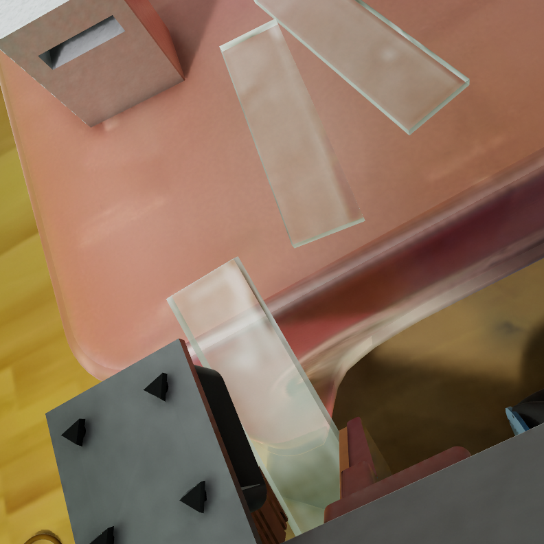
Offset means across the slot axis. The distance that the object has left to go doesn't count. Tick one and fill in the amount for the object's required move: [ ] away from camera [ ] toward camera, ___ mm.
Toward camera, 7.7 mm
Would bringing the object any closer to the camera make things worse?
No
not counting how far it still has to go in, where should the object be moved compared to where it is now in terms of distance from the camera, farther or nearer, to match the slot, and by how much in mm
nearer, 7.7 mm
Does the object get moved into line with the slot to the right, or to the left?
left
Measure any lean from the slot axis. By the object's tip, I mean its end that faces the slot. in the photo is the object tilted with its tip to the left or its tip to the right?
left
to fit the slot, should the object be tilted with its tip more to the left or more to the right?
right
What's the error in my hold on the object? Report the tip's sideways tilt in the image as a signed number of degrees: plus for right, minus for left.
-15°
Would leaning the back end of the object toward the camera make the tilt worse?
No
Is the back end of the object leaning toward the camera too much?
No
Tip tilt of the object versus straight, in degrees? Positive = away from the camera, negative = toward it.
-18°
